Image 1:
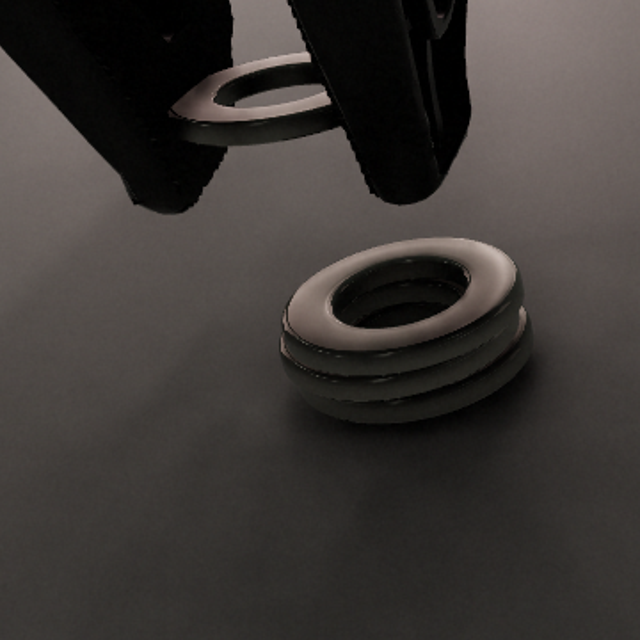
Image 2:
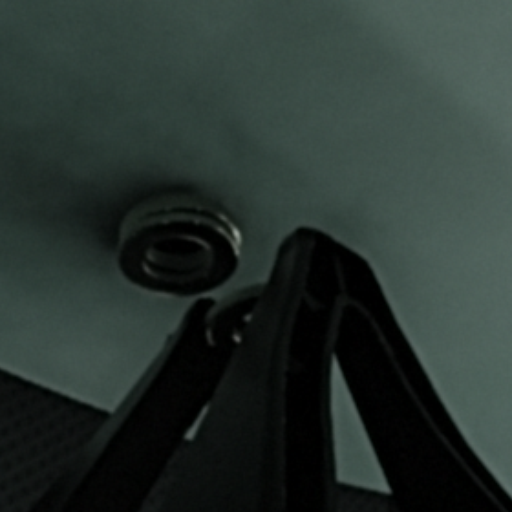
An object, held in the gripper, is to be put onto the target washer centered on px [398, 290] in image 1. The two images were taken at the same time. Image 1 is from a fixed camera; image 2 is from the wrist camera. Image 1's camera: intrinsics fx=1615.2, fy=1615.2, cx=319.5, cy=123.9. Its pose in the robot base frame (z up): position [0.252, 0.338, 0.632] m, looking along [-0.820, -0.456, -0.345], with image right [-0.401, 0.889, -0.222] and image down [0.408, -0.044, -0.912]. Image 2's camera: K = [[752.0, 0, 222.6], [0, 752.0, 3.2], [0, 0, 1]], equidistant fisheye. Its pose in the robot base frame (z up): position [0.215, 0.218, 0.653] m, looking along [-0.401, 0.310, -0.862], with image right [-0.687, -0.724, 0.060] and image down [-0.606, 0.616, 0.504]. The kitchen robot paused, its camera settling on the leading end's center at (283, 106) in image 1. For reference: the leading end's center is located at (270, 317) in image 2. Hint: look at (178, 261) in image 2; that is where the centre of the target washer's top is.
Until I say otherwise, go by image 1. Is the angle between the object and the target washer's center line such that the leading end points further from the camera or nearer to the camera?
Nearer
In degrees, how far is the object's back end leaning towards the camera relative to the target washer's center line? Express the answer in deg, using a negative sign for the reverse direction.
-3
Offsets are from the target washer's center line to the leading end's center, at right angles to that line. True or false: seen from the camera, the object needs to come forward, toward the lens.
True
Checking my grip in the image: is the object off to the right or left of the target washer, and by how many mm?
Left, 5.6 mm
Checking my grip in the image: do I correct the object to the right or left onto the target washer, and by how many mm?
Right, 5.6 mm
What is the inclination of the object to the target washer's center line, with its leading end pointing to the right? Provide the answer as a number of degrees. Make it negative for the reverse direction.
-3
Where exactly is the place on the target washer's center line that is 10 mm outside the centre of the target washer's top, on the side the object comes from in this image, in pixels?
(372, 177)
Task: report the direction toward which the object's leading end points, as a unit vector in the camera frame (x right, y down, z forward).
[0.17, 0.94, 0.30]
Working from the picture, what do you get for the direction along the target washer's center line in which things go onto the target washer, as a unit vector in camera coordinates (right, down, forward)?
[0.22, 0.91, 0.35]
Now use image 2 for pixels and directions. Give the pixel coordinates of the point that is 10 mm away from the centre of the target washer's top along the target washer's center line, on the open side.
(179, 311)
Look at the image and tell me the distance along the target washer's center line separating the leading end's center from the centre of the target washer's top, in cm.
1.32
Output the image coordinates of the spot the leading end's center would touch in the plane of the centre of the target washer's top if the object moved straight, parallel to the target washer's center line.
(261, 251)
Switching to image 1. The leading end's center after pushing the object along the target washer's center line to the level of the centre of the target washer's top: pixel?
(318, 245)
